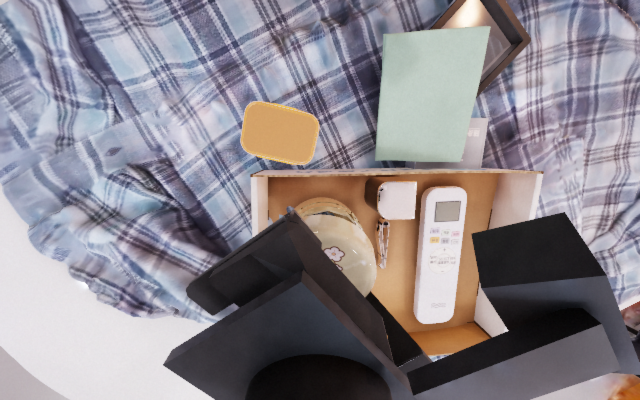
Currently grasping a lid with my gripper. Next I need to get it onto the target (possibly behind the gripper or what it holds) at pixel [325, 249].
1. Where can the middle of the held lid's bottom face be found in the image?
(323, 258)
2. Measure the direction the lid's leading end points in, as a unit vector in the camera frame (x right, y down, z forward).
[0.10, -0.45, 0.89]
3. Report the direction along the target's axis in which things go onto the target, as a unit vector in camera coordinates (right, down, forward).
[-0.09, -0.22, 0.97]
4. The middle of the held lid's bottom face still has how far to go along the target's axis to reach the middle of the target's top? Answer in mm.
19 mm
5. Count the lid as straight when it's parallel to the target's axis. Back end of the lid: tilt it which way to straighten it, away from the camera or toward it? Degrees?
Toward the camera, 12°
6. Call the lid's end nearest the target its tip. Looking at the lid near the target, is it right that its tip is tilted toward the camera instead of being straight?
Yes
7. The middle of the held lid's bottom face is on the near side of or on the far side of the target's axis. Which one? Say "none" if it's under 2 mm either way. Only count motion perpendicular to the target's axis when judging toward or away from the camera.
Near side
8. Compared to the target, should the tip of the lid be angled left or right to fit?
Left.
